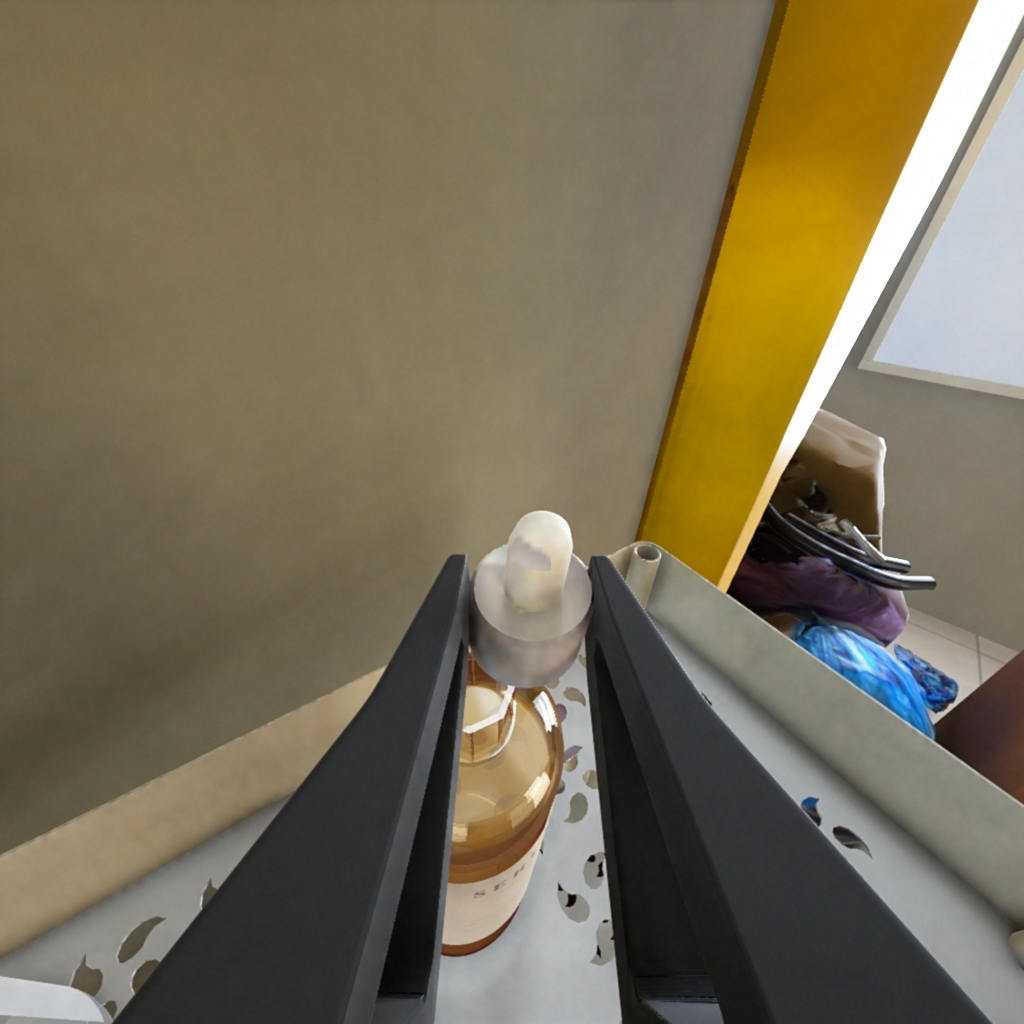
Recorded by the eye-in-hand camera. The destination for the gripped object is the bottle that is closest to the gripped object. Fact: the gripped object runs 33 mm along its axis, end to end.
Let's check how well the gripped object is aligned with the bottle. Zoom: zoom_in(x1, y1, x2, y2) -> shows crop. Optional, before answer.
zoom_in(320, 430, 750, 860)
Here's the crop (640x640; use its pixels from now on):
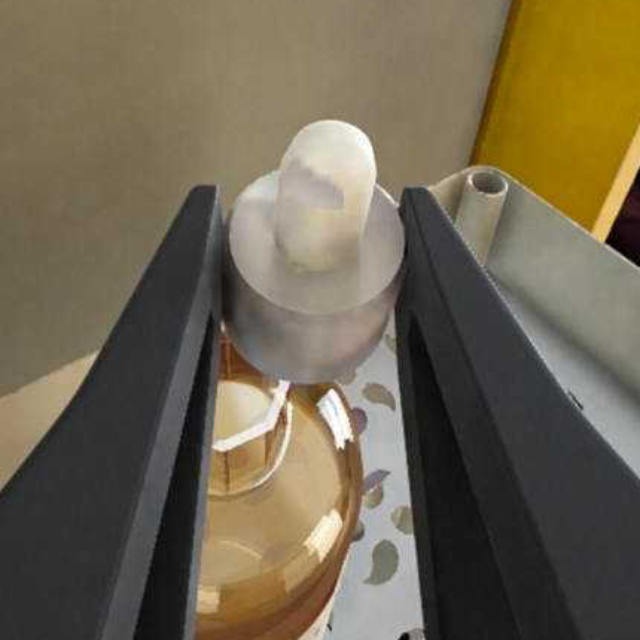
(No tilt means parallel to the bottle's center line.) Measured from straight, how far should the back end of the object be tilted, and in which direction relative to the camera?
11.9°, away from the camera
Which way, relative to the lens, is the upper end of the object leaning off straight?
Toward the lens
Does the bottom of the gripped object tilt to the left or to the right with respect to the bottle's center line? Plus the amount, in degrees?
1.7° right
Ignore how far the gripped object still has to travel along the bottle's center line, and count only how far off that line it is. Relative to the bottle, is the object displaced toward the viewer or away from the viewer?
Away from the viewer
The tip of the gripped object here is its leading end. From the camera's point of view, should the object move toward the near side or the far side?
Toward the near side.
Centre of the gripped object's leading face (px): [305, 297]
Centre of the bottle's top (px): [224, 384]
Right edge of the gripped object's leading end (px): [389, 296]
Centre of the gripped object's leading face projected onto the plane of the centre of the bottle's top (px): [300, 360]
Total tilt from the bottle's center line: 12.1°
